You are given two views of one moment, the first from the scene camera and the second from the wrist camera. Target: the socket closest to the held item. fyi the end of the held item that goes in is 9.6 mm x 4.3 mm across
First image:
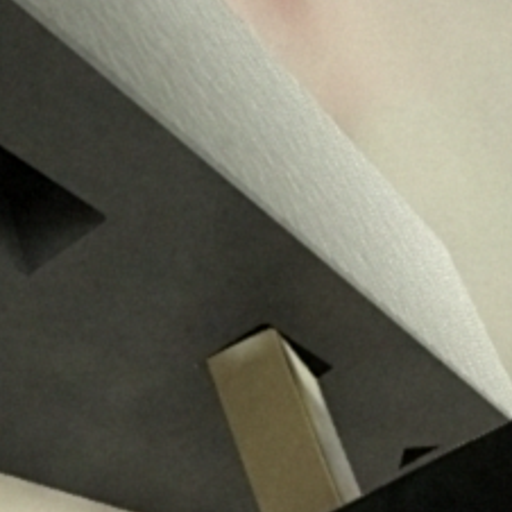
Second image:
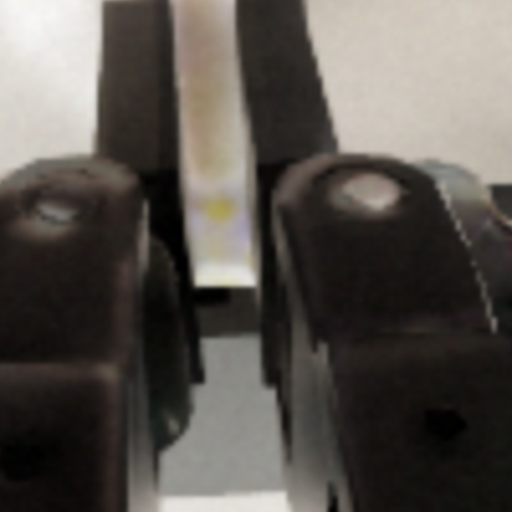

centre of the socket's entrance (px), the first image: (268, 366)
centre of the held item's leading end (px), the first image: (262, 364)
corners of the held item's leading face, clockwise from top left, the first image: (203, 351), (272, 318), (315, 376), (254, 405)
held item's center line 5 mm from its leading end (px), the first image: (289, 436)
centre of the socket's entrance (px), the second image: (181, 292)
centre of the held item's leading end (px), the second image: (235, 277)
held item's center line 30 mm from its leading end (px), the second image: (215, 30)
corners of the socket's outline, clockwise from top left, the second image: (134, 280), (228, 275), (229, 304), (132, 309)
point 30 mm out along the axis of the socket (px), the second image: (157, 55)
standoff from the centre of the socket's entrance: 3 mm
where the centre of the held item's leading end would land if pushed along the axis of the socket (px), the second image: (236, 299)
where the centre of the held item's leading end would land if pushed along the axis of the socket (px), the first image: (246, 324)
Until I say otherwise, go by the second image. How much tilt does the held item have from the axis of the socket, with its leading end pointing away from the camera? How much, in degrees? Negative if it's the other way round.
-1
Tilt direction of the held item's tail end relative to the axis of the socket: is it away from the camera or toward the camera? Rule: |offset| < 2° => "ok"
ok
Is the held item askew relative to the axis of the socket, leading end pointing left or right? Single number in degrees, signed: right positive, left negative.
0
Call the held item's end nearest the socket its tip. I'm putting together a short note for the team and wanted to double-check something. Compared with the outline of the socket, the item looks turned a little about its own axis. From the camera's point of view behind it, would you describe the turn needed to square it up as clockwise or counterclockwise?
Counterclockwise
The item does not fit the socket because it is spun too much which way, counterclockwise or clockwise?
clockwise
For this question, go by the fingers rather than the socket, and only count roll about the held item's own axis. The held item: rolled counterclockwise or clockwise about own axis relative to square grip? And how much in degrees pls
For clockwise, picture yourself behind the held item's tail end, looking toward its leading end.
clockwise, 12°
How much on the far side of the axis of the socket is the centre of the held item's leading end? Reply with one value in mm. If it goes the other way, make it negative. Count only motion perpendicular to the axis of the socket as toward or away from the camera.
-2
